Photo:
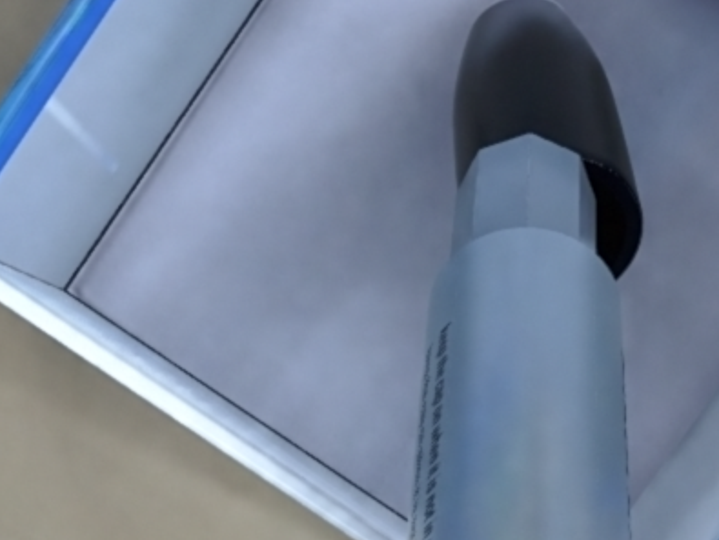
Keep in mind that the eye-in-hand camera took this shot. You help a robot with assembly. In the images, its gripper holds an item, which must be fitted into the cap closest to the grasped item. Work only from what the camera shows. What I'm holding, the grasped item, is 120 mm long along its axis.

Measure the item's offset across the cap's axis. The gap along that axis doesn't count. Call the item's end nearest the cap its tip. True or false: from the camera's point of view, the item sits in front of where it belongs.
True
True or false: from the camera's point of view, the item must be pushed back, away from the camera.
True
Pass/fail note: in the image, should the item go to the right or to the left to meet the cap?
To the right
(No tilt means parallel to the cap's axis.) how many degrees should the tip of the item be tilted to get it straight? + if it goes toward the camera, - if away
+5°
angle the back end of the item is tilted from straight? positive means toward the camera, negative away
+5°
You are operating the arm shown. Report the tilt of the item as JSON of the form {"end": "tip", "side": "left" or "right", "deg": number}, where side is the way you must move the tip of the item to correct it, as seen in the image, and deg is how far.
{"end": "tip", "side": "left", "deg": 5}
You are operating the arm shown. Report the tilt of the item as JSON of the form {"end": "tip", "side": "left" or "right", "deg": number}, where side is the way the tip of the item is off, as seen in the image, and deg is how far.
{"end": "tip", "side": "right", "deg": 5}
